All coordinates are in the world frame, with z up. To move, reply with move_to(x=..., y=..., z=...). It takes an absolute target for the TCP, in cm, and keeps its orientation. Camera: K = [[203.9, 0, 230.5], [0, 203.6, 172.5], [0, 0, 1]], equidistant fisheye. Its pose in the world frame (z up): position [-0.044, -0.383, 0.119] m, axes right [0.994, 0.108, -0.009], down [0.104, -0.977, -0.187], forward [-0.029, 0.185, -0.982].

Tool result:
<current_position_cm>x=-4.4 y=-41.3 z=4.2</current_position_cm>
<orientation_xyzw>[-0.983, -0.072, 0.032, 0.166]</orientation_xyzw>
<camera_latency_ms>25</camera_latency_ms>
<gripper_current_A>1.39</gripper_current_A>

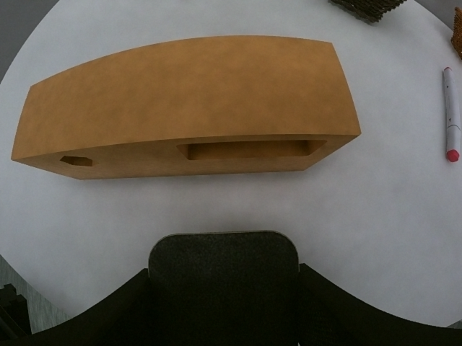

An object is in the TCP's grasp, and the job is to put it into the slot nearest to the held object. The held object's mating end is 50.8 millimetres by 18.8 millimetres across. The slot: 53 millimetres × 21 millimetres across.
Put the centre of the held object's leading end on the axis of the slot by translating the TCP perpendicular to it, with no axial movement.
move_to(x=-3.2, y=-41.1, z=4.4)
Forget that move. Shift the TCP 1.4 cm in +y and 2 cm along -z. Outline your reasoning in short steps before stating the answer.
Now at x=-4.4 y=-41.3 z=4.2
Move by x=0.0 y=1.4 z=-2.0
x: -4.4 + 0.0 = -4.4
y: -41.3 + 1.4 = -39.9
z: 4.2 - 2.0 = 2.2
Answer: move_to(x=-4.4, y=-39.9, z=2.2)
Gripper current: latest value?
1.39 A
